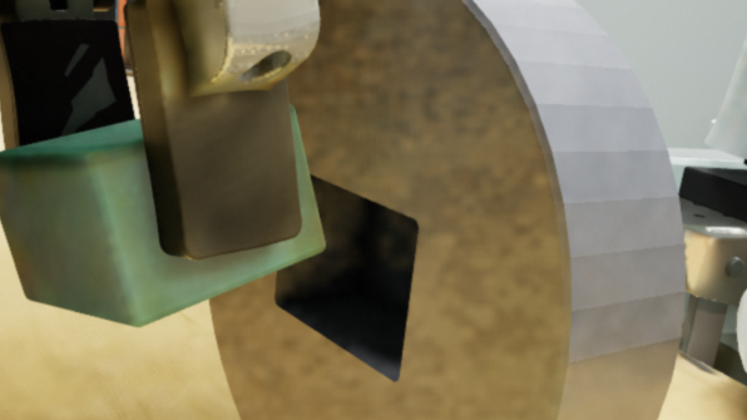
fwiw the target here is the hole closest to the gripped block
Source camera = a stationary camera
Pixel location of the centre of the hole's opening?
(338, 267)
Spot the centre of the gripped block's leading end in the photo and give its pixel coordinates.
(246, 176)
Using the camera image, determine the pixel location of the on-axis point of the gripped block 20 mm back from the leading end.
(149, 207)
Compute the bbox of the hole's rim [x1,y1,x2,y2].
[274, 163, 419, 385]
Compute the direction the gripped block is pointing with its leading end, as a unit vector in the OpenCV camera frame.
[0.67, -0.33, 0.66]
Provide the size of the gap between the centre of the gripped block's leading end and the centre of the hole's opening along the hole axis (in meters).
0.0150
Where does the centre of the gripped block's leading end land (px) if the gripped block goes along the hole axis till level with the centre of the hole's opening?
(316, 174)
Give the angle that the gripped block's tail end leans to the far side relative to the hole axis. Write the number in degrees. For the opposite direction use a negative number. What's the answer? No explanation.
-5
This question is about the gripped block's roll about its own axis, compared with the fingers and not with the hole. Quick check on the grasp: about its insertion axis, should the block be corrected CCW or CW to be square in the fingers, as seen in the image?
CW
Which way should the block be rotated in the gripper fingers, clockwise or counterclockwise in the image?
Clockwise
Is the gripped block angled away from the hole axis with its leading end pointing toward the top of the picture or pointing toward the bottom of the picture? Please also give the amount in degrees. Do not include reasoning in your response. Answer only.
14 degrees up
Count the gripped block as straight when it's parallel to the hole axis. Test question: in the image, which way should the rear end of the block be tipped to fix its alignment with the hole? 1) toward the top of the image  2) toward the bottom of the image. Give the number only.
1
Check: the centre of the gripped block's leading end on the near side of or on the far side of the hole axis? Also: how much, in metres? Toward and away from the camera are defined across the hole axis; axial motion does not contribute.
0.0051 m to the far side
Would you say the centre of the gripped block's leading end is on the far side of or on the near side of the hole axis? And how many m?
0.0051 m to the far side
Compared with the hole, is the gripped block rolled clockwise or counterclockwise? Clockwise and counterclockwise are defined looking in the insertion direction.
counterclockwise
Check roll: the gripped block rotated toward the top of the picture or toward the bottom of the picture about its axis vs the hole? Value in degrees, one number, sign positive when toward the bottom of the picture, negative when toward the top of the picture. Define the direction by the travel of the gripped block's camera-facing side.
-12
